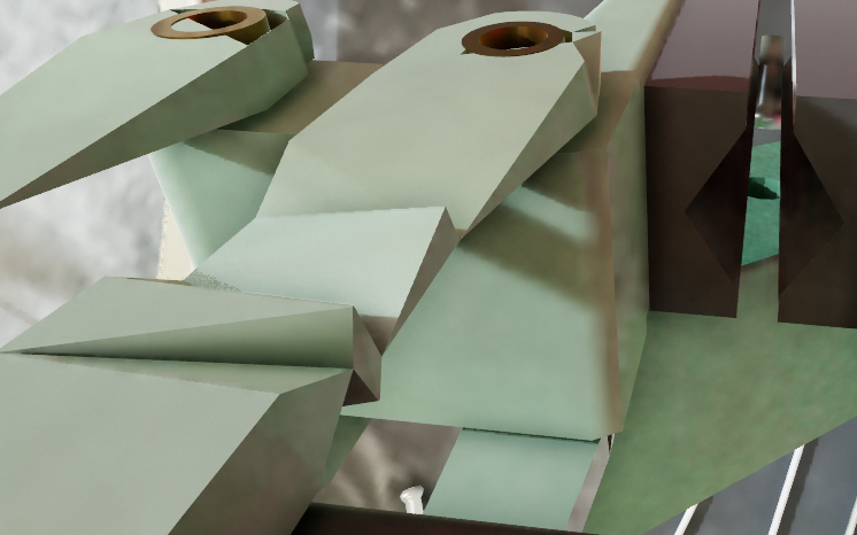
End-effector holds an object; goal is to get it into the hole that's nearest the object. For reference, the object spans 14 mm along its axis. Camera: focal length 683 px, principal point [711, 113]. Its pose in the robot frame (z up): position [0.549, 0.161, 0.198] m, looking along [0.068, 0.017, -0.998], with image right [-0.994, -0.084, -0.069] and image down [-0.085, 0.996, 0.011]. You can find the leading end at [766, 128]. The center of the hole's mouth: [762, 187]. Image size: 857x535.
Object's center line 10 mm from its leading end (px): [771, 60]
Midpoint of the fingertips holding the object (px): [773, 21]
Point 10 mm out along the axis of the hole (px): [768, 124]
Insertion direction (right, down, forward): [-0.06, 0.95, 0.30]
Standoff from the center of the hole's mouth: 9 mm
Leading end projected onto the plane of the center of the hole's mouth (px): [760, 187]
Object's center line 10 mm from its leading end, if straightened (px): [772, 61]
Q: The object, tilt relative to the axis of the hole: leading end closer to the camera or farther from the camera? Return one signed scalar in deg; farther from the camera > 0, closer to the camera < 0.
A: -21
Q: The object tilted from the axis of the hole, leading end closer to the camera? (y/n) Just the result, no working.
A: Yes
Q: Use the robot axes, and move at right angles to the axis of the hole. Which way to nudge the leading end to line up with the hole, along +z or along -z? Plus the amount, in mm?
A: 0 mm
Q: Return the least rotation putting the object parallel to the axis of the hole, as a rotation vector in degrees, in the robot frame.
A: [-21, 0, 0]
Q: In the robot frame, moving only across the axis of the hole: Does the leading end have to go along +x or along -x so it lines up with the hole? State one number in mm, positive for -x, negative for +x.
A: 0
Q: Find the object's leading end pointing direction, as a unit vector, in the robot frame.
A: [0.00, 1.00, 0.08]
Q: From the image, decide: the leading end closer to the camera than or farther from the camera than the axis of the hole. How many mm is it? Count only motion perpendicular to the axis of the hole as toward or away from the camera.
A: 0 mm
